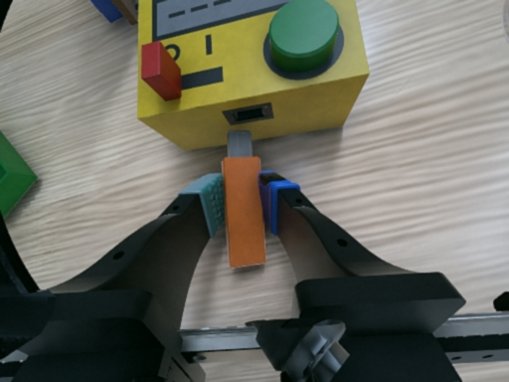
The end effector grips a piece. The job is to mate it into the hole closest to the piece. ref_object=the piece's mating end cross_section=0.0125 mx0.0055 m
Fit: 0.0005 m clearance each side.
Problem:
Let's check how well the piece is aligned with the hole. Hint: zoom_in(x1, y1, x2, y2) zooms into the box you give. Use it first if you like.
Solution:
zoom_in(190, 100, 330, 240)
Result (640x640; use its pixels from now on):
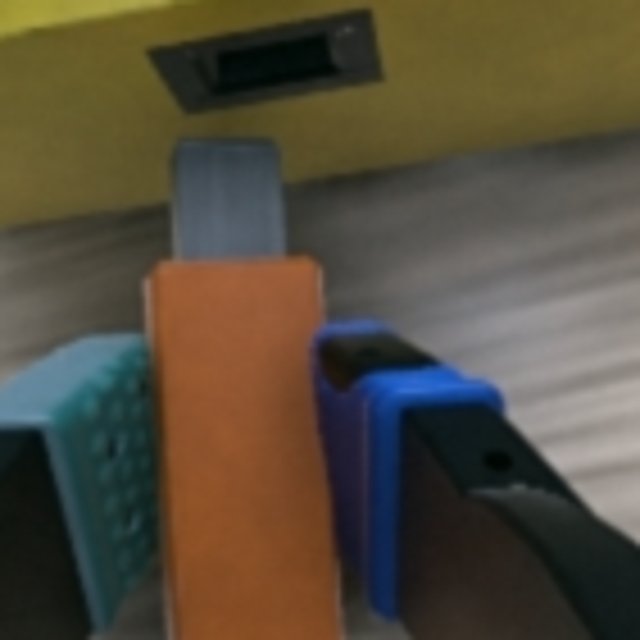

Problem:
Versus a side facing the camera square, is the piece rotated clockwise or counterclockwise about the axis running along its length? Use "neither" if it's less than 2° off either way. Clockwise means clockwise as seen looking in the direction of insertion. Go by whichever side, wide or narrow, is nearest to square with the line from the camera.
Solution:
Clockwise

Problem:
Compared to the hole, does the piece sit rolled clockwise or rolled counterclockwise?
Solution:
Clockwise

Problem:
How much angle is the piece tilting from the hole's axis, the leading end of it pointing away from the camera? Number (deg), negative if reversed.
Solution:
-13

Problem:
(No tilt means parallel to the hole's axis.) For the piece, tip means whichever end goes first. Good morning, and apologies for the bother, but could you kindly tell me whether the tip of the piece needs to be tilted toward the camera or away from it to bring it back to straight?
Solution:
Away

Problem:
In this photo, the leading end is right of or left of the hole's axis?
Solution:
Left

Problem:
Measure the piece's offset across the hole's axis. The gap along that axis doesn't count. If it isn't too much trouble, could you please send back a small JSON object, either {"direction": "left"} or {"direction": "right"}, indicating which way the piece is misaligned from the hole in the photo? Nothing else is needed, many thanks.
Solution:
{"direction": "left"}

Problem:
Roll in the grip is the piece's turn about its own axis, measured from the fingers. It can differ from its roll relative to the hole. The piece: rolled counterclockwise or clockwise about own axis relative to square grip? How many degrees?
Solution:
Clockwise, 14°

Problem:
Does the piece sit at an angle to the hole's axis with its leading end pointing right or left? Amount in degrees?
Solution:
Right, 1°

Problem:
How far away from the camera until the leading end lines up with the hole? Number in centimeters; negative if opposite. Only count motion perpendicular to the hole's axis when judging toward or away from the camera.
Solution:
-0.78

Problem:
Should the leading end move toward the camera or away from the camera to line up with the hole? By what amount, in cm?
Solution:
Toward, 0.78 cm

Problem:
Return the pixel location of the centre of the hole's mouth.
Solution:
[269, 66]

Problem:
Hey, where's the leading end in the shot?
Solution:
[223, 142]

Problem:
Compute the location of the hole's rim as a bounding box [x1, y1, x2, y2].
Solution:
[195, 34, 340, 94]

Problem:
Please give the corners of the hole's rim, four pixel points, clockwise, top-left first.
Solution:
[195, 59], [330, 34], [340, 72], [214, 94]

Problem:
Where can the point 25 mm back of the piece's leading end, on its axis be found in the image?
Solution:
[236, 357]

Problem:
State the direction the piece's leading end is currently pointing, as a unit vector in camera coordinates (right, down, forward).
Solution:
[-0.06, -1.00, -0.05]

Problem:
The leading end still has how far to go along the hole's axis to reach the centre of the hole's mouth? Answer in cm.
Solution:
0.46 cm

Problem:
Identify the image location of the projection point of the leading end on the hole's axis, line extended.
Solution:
[273, 104]

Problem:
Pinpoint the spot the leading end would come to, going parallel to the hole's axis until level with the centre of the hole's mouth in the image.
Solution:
[220, 105]
